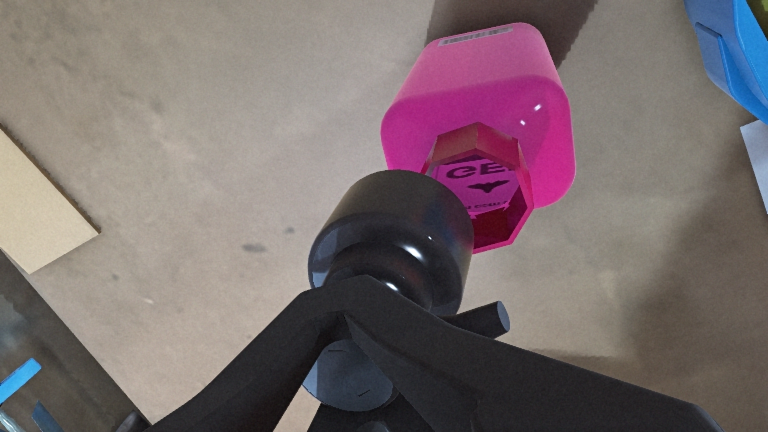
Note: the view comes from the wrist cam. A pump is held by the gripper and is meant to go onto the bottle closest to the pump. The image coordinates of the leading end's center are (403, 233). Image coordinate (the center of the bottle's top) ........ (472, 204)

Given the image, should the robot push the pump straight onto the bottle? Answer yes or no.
No. Swing the pump's tail end 4° right and 3° to the near side, pivoting on its leading end. Move the pump 15.5 mm right and 8.6 mm to the near side. Then push it straight on.
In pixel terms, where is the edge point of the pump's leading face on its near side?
(412, 171)
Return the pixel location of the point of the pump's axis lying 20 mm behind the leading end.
(383, 280)
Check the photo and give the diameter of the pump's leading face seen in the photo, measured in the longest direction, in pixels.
142 px
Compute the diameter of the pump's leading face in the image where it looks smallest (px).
117 px
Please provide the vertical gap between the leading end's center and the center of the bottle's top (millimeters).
5.6 mm
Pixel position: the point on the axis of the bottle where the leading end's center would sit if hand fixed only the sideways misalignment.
(471, 215)
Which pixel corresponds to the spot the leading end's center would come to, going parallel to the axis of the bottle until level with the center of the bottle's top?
(406, 222)
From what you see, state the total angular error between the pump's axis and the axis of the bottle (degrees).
5°
